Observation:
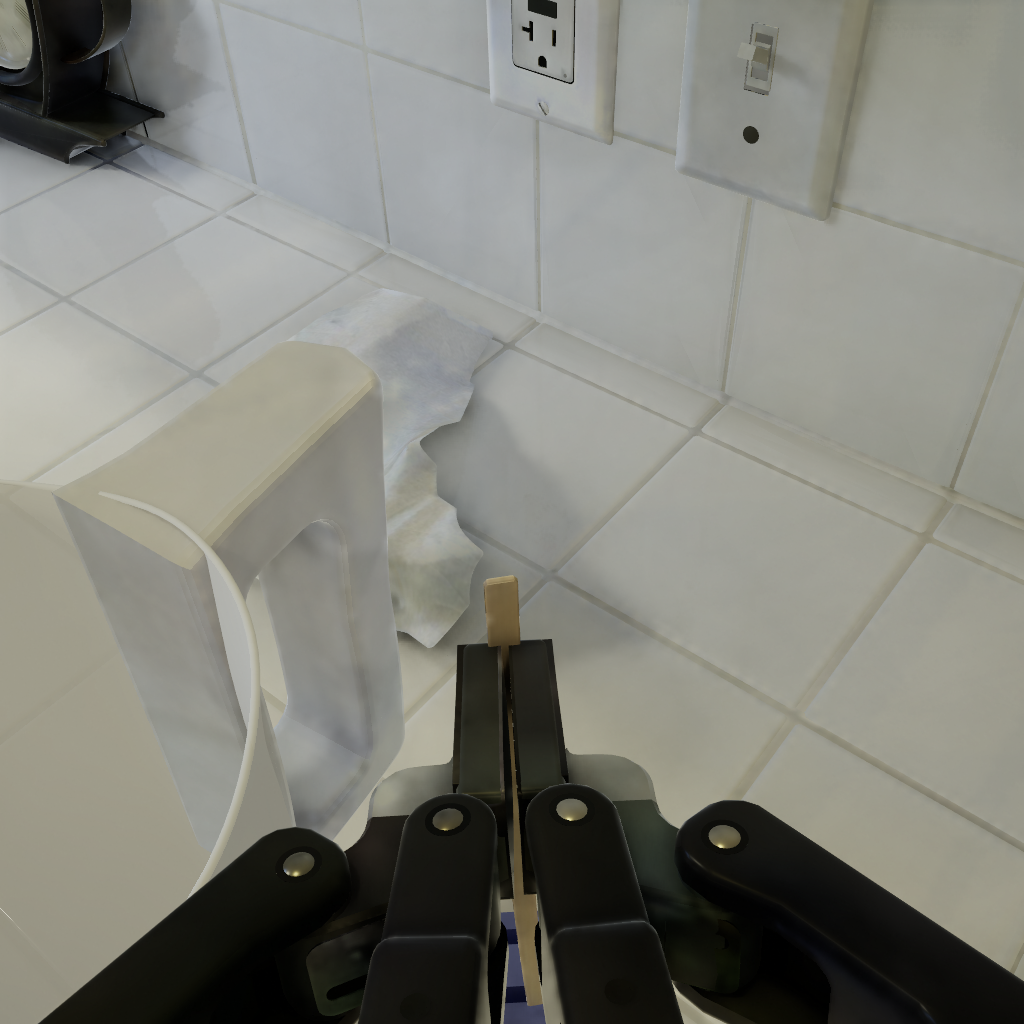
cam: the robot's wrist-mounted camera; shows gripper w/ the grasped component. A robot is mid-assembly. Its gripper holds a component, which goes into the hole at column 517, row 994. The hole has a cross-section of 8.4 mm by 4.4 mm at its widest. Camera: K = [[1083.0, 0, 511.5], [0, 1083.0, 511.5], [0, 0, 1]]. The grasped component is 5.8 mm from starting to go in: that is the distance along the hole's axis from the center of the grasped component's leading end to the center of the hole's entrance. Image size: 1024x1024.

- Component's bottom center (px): [536, 1002]
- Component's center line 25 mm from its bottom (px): [533, 966]
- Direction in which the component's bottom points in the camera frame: [0.05, 0.69, 0.72]
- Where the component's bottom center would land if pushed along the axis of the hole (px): [537, 1010]
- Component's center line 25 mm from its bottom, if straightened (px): [535, 965]
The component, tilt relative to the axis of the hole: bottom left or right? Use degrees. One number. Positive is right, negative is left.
1
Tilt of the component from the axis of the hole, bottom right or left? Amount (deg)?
1° right
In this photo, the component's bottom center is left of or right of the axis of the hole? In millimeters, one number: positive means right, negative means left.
5.1
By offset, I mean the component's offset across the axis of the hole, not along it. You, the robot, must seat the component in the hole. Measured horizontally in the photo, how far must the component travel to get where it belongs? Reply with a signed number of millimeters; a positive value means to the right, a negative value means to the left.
-5.1 mm
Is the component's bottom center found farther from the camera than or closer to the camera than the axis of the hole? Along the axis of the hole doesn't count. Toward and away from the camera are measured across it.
Closer
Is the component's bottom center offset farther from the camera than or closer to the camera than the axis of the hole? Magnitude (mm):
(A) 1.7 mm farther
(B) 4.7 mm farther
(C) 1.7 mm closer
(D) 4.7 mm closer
D
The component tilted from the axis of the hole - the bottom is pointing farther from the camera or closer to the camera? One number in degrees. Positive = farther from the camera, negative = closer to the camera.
1
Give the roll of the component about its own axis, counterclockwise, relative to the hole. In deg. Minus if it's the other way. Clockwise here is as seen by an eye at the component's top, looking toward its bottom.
6
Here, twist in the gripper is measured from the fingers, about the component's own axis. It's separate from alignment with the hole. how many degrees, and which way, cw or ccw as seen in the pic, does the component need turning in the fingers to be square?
6° cw
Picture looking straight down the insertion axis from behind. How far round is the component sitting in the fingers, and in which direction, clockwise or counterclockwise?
6° counterclockwise
